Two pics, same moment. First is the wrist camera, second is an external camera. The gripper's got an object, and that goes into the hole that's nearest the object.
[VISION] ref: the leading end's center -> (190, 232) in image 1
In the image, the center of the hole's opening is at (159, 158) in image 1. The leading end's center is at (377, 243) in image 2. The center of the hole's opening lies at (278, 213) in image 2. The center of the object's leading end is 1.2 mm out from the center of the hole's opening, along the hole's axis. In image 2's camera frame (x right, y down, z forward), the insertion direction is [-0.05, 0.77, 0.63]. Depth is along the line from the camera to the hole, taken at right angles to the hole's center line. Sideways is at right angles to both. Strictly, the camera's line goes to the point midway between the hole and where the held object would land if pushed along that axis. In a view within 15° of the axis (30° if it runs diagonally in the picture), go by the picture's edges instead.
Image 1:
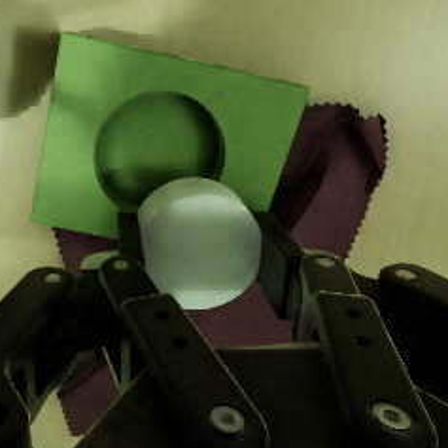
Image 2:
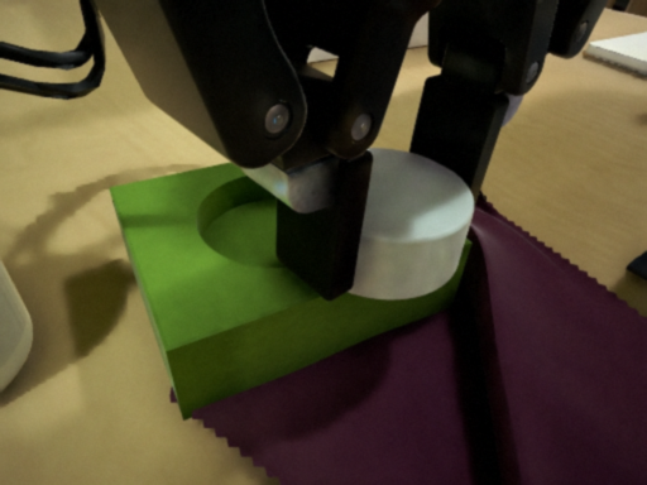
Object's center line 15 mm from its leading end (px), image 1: (197, 250)
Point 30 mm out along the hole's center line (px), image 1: (167, 185)
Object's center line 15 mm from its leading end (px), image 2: (385, 198)
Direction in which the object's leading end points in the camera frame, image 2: [-0.06, 0.78, 0.62]
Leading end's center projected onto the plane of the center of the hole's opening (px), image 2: (377, 246)
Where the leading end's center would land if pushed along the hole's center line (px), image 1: (190, 231)
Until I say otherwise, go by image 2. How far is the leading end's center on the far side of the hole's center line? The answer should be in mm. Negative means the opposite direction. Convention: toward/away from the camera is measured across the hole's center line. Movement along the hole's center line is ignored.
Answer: -12.3
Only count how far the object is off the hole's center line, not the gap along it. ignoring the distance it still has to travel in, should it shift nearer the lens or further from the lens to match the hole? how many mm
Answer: further from the lens, 12.3 mm
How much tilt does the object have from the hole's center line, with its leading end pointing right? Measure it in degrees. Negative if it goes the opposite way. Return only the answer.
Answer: 0
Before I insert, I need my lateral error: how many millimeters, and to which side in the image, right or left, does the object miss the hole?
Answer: 29.2 mm, right
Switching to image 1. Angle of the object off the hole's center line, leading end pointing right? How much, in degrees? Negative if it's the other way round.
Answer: -1
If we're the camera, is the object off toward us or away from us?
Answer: away from us
